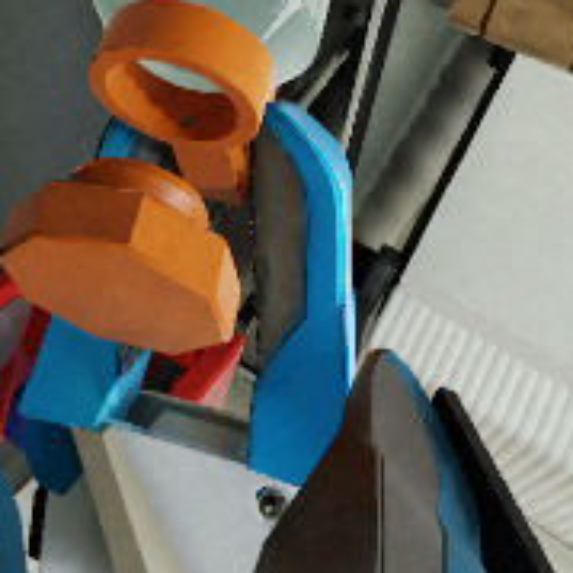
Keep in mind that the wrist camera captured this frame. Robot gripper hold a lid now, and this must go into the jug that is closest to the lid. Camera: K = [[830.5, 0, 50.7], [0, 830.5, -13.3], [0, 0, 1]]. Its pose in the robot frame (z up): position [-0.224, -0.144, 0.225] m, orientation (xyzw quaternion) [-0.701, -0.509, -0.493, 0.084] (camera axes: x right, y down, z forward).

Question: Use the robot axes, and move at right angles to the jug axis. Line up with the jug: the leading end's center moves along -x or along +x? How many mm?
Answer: 2 mm +x
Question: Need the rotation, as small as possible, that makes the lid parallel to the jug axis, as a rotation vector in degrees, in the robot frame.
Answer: [4, 2, 4]
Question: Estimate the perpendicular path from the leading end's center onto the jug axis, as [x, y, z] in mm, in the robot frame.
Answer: [1.8, 0.3, -0.9]
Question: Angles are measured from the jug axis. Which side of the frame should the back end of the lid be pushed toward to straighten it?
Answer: Left
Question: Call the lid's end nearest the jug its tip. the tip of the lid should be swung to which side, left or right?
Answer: right
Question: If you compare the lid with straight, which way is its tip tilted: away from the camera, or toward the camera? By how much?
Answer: Away from the camera, 5.0 degrees
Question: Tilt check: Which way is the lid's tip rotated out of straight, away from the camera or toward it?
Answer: The tip is rotated 5.0° away from the camera.
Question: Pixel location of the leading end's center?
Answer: [139, 194]
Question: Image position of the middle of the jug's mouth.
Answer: [170, 102]
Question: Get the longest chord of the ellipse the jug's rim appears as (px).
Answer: 141
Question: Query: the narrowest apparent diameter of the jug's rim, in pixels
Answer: 68
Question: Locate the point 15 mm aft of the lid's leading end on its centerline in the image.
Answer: [120, 260]
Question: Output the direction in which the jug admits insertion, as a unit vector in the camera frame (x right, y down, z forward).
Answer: [0.38, -0.75, 0.55]
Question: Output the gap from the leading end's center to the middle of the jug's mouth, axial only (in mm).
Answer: 24
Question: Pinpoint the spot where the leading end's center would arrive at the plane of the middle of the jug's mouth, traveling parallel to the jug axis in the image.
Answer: [173, 99]
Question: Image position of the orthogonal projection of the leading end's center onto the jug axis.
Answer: [136, 197]
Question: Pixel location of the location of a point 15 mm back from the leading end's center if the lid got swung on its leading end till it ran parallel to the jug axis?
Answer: [115, 261]
